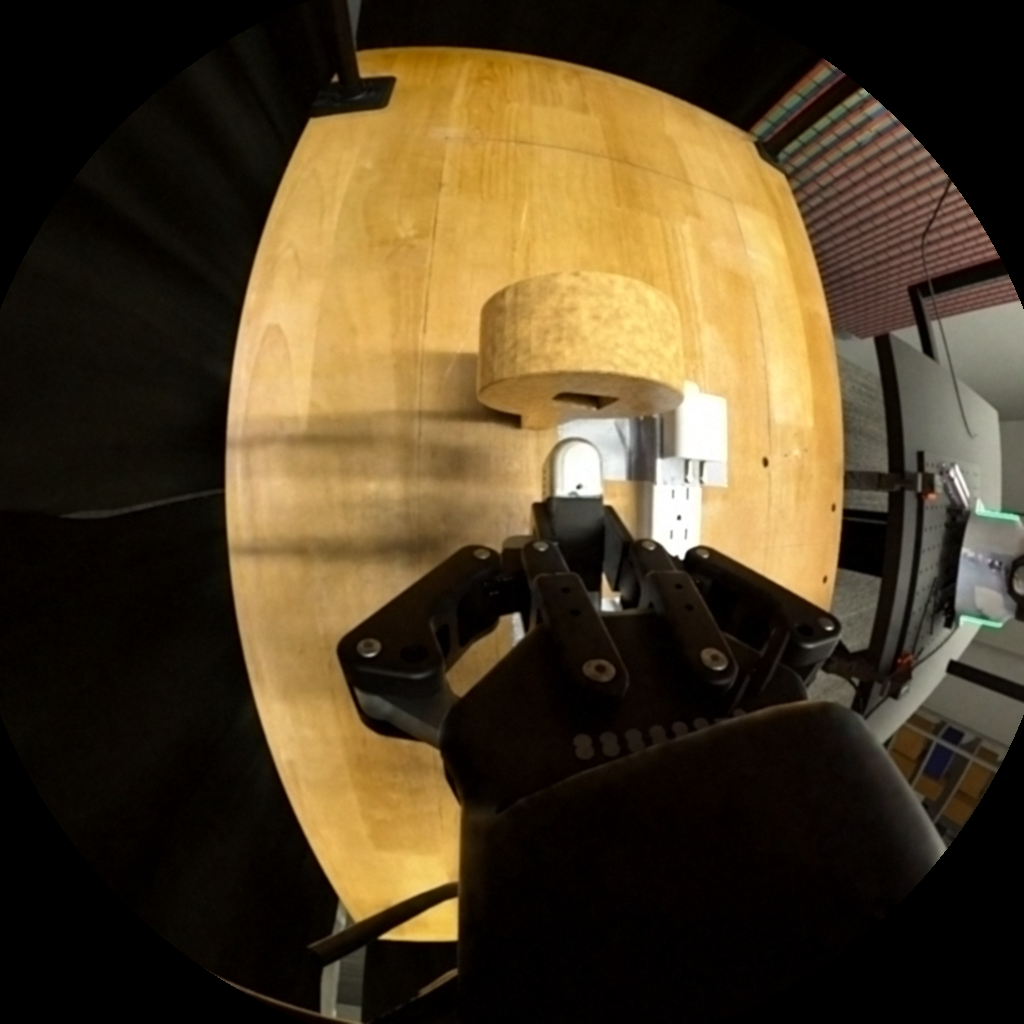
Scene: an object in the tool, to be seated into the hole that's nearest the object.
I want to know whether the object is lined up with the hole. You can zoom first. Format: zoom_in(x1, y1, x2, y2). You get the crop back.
zoom_in(380, 350, 690, 660)
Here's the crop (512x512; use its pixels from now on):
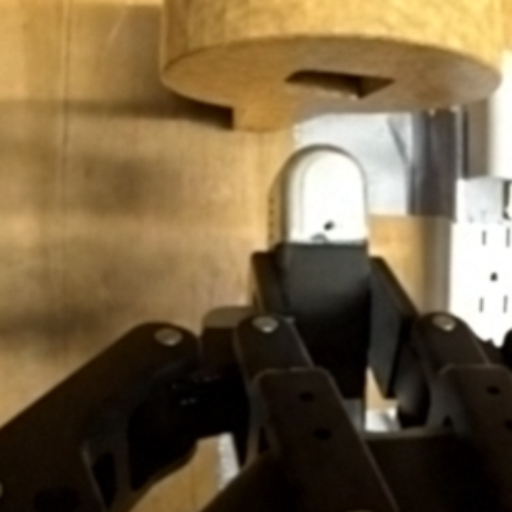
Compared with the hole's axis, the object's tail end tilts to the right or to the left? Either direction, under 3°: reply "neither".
neither
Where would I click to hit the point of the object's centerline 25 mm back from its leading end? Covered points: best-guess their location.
(316, 245)
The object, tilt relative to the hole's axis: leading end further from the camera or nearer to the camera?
further
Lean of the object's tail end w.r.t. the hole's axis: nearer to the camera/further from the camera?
nearer
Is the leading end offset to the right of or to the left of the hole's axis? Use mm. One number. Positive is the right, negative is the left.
-4.3
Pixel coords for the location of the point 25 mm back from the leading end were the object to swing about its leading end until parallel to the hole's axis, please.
(314, 245)
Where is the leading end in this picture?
(315, 152)
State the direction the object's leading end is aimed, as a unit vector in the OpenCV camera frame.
[0.02, -1.00, 0.08]
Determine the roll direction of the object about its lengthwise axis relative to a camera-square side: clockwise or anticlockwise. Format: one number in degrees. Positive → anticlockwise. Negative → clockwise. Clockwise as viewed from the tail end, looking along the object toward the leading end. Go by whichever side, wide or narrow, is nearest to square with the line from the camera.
-12
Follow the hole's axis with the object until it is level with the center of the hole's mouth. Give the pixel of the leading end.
(316, 85)
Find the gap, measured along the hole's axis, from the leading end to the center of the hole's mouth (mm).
18.3
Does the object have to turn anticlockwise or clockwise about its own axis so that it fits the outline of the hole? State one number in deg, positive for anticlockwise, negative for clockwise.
-7
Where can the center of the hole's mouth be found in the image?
(332, 85)
